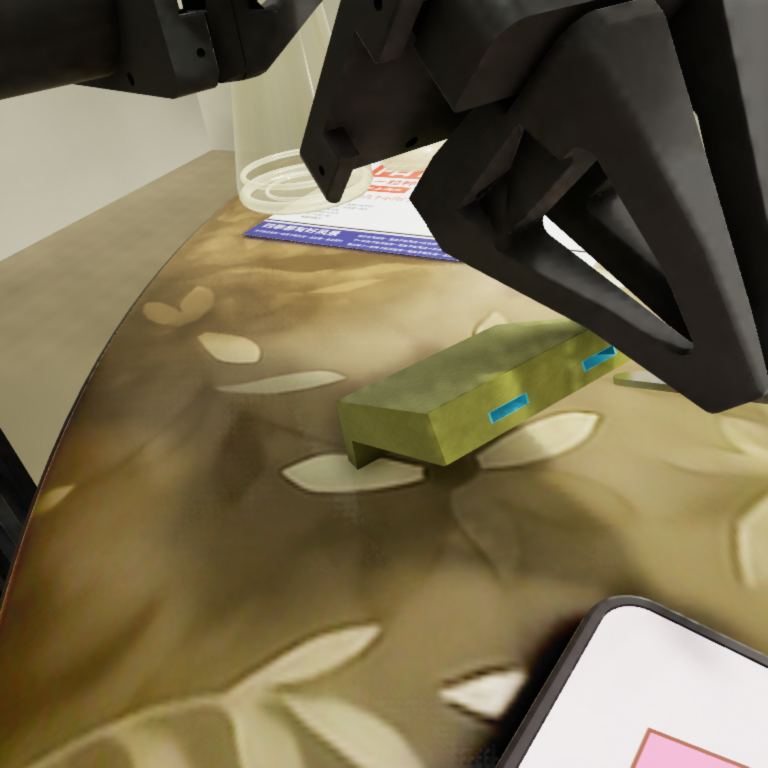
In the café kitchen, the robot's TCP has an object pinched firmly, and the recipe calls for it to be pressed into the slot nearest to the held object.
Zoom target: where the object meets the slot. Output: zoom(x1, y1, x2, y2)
zoom(570, 290, 690, 410)
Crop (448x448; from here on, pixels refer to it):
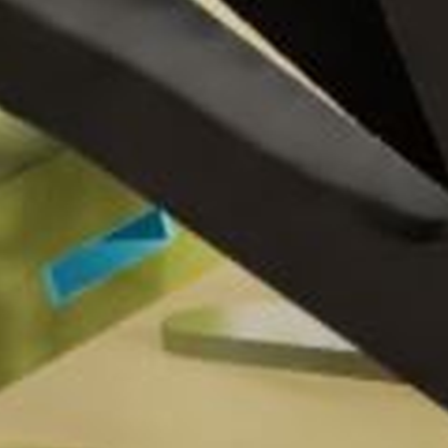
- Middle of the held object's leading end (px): (180, 324)
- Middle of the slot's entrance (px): (109, 253)
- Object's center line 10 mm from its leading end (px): (300, 336)
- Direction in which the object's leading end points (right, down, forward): [-0.47, -0.10, 0.88]
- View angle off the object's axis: 49 deg
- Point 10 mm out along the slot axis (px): (219, 252)
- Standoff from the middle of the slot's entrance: 5.2 mm
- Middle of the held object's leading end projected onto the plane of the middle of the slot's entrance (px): (124, 322)
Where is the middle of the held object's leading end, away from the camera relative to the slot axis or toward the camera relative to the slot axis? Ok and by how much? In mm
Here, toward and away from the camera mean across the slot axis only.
Away, 1.6 mm
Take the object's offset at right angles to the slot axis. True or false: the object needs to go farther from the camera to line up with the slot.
False
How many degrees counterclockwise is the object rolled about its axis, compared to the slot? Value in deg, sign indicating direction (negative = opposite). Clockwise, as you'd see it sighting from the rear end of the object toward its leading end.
-12
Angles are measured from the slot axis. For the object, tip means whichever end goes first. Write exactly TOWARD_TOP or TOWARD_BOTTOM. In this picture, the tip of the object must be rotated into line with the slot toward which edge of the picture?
TOWARD_BOTTOM
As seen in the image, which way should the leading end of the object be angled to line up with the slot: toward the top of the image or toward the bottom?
bottom
